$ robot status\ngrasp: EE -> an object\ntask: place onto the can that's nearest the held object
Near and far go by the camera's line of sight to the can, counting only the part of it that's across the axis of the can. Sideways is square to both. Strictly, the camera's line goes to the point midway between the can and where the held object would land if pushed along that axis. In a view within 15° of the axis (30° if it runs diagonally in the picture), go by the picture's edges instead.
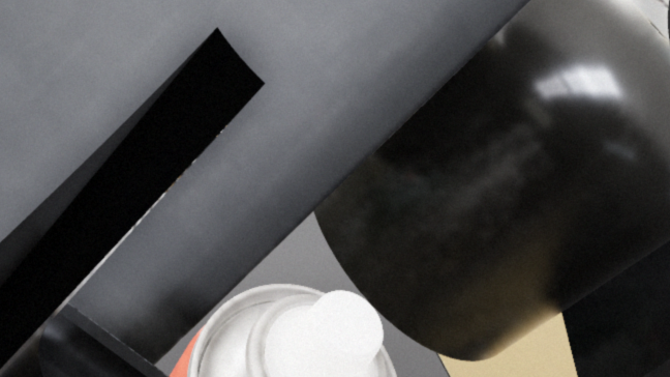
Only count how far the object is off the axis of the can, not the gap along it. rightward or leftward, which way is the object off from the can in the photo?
leftward
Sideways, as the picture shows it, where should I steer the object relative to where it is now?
Further right
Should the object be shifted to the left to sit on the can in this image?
No
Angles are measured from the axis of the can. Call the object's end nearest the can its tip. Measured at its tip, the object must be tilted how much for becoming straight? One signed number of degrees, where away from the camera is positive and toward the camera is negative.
+6°
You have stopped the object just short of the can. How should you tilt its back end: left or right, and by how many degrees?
Left, 11°
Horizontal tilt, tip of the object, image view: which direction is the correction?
Right
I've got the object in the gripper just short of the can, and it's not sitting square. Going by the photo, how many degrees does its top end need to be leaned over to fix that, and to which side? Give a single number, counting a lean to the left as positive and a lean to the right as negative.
11°
